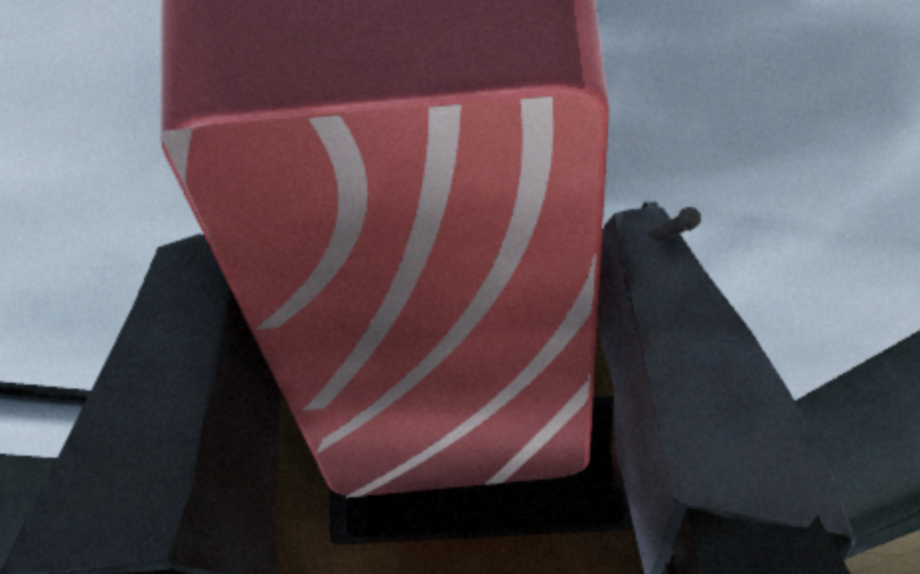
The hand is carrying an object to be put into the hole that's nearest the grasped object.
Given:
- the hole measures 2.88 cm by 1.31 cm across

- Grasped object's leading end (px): (457, 439)
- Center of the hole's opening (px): (483, 469)
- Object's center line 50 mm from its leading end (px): (414, 221)
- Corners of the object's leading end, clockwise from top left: (336, 402), (571, 380), (581, 477), (340, 500)
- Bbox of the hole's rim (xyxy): [346, 403, 624, 537]
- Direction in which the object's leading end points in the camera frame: [0.02, 0.37, 0.93]
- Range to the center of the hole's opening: 15.9 cm
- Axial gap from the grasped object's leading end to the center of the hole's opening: 0.0030 m
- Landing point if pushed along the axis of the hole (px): (459, 448)

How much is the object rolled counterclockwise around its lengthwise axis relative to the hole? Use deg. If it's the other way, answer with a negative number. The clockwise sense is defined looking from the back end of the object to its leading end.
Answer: +2.6

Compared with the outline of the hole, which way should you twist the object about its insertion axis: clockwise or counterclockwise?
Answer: Twist it clockwise.

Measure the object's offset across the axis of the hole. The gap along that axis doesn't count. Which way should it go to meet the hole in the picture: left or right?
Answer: Right

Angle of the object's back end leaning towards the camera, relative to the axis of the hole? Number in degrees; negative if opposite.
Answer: -1.0

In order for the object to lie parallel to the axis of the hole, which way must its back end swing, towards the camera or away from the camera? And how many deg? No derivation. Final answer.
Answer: Towards, 1.0°

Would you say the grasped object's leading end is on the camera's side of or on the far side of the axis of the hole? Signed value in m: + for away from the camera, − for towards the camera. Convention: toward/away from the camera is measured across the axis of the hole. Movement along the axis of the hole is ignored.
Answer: +0.0028

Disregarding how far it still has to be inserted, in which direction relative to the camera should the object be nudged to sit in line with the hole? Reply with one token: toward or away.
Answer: toward

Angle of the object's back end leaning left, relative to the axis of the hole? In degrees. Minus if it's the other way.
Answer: -0.3

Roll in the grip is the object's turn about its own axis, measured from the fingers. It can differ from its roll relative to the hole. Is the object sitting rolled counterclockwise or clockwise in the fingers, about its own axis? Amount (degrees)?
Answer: Counterclockwise, 1.9°
